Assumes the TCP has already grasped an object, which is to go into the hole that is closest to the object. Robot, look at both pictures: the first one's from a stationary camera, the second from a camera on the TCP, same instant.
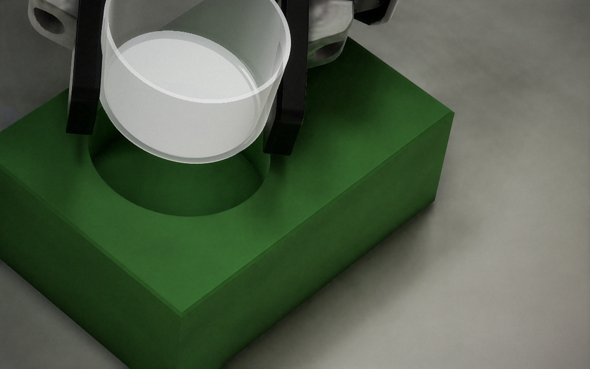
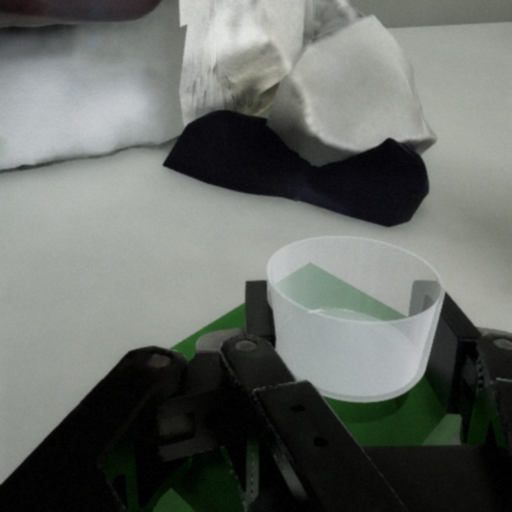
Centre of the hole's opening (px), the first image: (179, 147)
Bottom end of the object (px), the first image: (181, 98)
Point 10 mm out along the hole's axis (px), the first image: (181, 120)
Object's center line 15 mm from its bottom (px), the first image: (190, 60)
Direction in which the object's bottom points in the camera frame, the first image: [-0.18, 0.59, 0.79]
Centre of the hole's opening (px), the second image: (334, 362)
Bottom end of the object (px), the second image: (344, 353)
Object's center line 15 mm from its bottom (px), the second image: (349, 310)
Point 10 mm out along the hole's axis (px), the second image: (340, 338)
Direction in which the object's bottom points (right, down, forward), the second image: [-0.01, 0.87, 0.49]
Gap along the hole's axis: 11 mm
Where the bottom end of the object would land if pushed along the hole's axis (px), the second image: (338, 379)
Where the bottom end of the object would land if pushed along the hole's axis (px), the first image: (178, 127)
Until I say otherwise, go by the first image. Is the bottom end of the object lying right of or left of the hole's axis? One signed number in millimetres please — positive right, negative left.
-1
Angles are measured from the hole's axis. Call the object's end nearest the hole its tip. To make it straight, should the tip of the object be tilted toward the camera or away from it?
The tip should be tilted 5° toward the camera.
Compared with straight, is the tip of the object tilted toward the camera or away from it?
The tip is tilted 5° away from the camera.
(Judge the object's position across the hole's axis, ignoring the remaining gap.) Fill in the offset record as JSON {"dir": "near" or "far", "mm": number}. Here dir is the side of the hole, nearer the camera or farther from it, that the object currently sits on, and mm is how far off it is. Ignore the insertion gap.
{"dir": "far", "mm": 7}
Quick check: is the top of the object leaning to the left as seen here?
No.
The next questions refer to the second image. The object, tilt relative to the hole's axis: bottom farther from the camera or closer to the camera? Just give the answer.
Closer
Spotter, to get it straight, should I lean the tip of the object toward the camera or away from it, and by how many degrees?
Away from the camera, 4°
